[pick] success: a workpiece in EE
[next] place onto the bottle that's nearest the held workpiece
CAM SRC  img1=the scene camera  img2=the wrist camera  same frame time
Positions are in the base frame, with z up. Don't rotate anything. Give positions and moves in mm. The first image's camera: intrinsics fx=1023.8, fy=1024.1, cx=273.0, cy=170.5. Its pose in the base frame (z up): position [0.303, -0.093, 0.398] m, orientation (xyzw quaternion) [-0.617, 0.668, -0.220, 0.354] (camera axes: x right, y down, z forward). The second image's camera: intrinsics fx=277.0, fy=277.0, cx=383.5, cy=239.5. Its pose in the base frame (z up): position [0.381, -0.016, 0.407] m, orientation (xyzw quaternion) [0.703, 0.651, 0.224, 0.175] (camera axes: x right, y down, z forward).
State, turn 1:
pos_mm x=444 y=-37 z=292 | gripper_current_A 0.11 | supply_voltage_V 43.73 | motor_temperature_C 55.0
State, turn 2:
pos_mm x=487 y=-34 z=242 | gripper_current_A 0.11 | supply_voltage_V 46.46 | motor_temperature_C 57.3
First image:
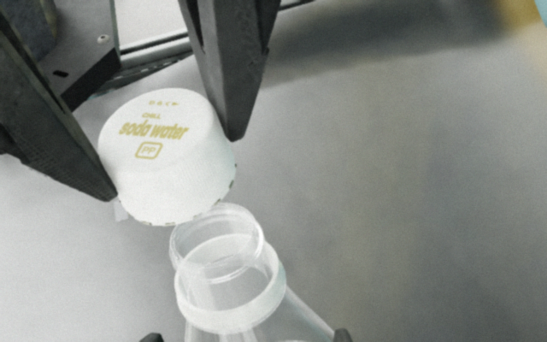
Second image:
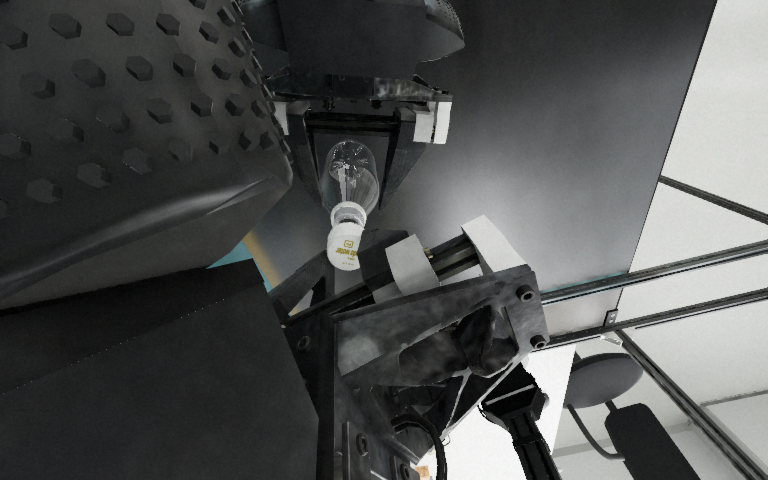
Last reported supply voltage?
46.46 V
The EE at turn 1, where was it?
x=444 y=-37 z=292
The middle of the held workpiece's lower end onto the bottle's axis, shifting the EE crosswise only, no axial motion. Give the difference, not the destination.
x=7 y=-2 z=0
